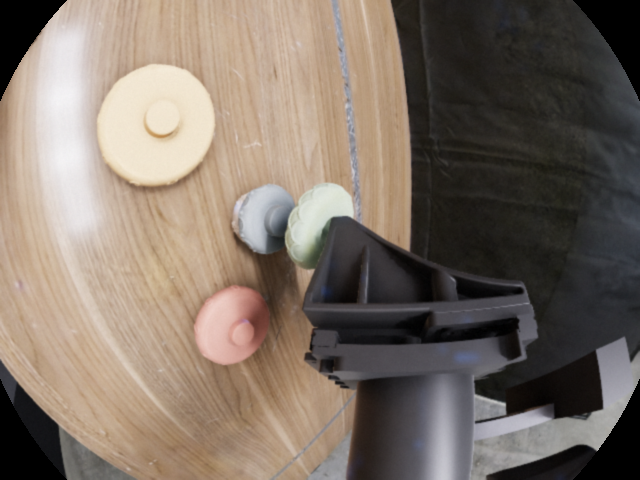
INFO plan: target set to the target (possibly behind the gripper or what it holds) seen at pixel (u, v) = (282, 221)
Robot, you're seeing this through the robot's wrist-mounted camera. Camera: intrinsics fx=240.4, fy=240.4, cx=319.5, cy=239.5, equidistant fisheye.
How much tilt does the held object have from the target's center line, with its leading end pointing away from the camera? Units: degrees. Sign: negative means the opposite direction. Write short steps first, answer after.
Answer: If it were straight, the held object would be seen about 50° from end-on
It's seen about 54° from end-on
Its rear end leans 54 - 50 = 4° away from the camera, so its leading end points toward the camera
Final answer: -4
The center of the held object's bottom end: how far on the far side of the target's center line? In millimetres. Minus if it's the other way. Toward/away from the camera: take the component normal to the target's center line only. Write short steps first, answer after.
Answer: Leading end at [314, 223], target at [282, 221]
Gap along the axis ≈ 29.6 mm
Pushed straight on, it lands at [287, 219]
Its miss has a component of 4.7 px away from the camera
Scale that way ≈ 0.87 px/mm
Offset = 4.7 / 0.87 = 5.4 mm
Final answer: 5.4
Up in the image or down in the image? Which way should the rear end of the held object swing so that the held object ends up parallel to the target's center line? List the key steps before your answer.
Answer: Leading end at [314, 223]
10 mm back along its center line: [324, 228]
If it were straight, that would be at [324, 225]
The difference has a component of 2.7 px down in the image
At about 1.35 px/mm, that's 2.7 / 1.35 = 2.0 mm
Its rear end leans asin(2.0 / 10) = 12° that way, so its leading end points up in the image
Final answer: Up
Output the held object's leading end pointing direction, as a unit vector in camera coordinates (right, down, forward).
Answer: [-0.76, -0.37, 0.54]
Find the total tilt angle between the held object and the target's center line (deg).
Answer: 12
